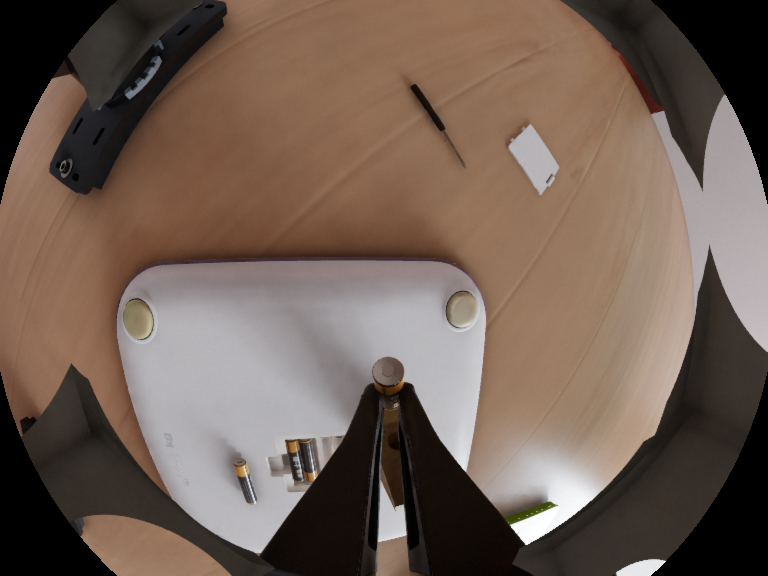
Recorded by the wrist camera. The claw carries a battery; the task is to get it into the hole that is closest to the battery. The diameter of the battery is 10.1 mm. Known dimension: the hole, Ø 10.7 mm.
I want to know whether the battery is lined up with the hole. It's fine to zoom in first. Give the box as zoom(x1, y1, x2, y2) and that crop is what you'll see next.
zoom(280, 300, 480, 500)
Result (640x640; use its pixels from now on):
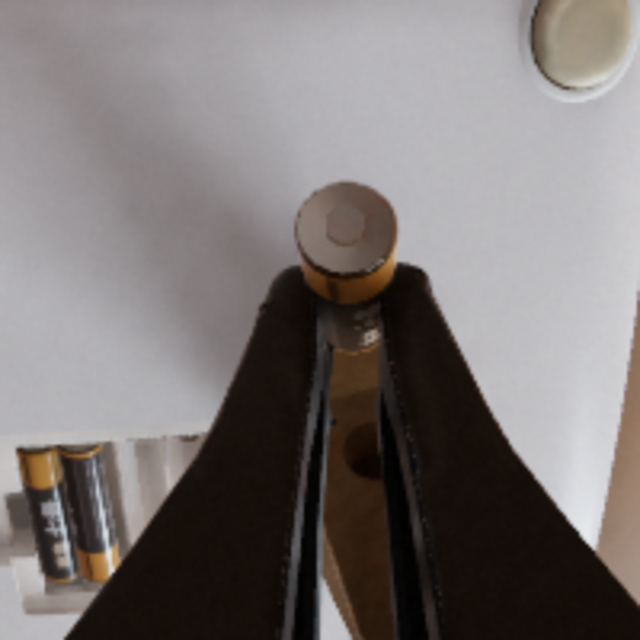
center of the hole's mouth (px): (376, 449)
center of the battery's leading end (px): (353, 320)
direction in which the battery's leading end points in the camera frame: [0.04, 0.58, 0.81]
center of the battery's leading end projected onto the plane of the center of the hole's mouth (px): (360, 406)
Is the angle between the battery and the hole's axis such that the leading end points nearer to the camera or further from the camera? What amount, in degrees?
20.2° further
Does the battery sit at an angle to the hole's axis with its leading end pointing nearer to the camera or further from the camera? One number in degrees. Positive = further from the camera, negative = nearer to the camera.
20.2
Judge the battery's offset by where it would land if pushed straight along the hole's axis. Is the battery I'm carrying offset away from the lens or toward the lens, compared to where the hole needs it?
It's offset away from the lens.
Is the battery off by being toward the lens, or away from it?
Away from the lens, 8 mm.
